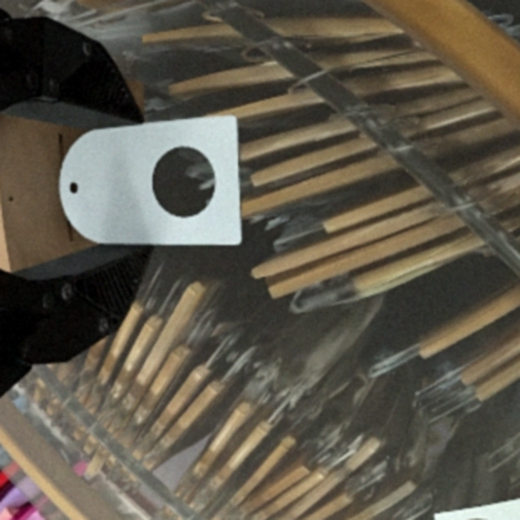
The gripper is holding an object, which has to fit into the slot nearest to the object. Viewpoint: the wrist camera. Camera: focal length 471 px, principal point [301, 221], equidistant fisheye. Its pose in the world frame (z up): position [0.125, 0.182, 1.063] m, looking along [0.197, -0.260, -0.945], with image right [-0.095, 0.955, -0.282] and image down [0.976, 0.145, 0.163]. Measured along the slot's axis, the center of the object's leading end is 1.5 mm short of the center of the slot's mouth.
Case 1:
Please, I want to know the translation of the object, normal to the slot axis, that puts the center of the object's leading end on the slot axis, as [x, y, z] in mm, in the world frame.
[0.4, 0.1, -4.5]
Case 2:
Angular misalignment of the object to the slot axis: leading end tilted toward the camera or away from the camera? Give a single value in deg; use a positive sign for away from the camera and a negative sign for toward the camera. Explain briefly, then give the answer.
Leading end at [60, 188]
50 mm back along its center line: [151, 183]
If it were straight, that would be at [145, 182]
The difference has a component of 6.2 px away from the camera
At about 1.4 px/mm, that's 6.2 / 1.4 = 4.4 mm
Its rear end leans asin(4.4 / 50) = 5° that way, so its leading end points toward the camera
Answer: -5
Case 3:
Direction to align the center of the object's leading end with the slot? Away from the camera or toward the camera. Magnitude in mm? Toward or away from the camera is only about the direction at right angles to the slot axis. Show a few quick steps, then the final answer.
Leading end at [60, 188], slot at [65, 188]
Gap along the axis ≈ 1.5 mm
Pushed straight in, it lands at [58, 188]
Its miss has a component of 6.7 px toward the camera
Scale that way ≈ 1.48 px/mm
Offset = 6.7 / 1.48 = 4.5 mm
Answer: Away, 4.5 mm
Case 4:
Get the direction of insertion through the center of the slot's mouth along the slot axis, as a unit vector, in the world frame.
[0.16, -0.99, 0.00]
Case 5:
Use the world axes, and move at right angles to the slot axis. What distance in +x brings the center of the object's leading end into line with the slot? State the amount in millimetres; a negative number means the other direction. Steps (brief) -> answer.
Move down in the image ≈ 0.1 mm, along [0.99, 0.16, 0.05]
Move away from the camera ≈ 4.5 mm, along [0.05, 0.01, -1.00]
x: 0.1 × 0.99 + 4.5 × 0.05 = 0.3 mm
Answer: +0.3
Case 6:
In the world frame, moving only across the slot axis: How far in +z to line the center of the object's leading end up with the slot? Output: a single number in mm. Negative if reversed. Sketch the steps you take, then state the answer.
Move down in the image ≈ 0.1 mm, along [0.99, 0.16, 0.05]
Move away from the camera ≈ 4.5 mm, along [0.05, 0.01, -1.00]
z: 0.1 × 0.05 + 4.5 × -1.0 = -4.5 mm
Answer: -4.5
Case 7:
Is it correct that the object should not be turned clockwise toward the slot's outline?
Yes
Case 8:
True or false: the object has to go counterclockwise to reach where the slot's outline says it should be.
True.
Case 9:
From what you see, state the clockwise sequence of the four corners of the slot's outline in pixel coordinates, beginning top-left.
[58, 134], [62, 134], [73, 241], [69, 242]
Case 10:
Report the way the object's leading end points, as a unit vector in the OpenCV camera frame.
[-0.98, 0.01, 0.20]
